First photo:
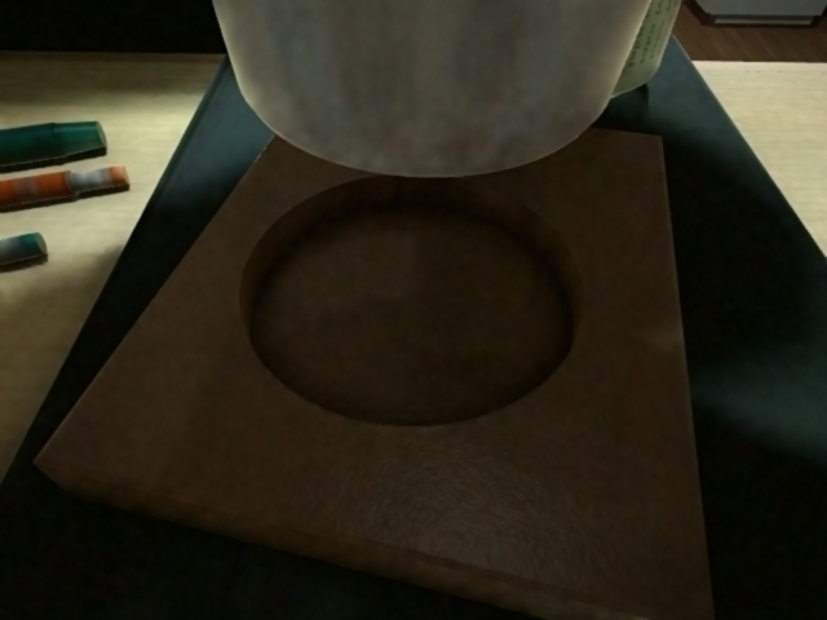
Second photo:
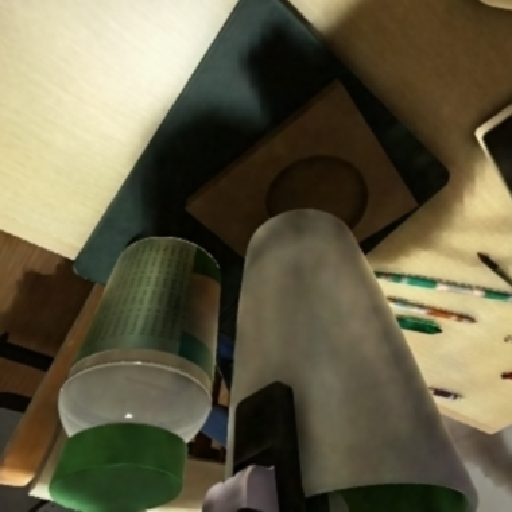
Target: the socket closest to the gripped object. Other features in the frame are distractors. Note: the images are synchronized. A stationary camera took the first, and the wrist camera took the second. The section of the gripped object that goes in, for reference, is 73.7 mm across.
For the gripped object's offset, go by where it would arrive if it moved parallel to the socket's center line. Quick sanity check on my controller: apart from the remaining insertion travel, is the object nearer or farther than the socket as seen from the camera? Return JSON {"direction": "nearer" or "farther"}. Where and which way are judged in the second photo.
{"direction": "farther"}

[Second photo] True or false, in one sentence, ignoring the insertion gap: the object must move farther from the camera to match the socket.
False, it must not move farther from the camera.

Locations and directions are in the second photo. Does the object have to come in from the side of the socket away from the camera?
Yes

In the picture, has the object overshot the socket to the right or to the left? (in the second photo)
It has overshot to the left.
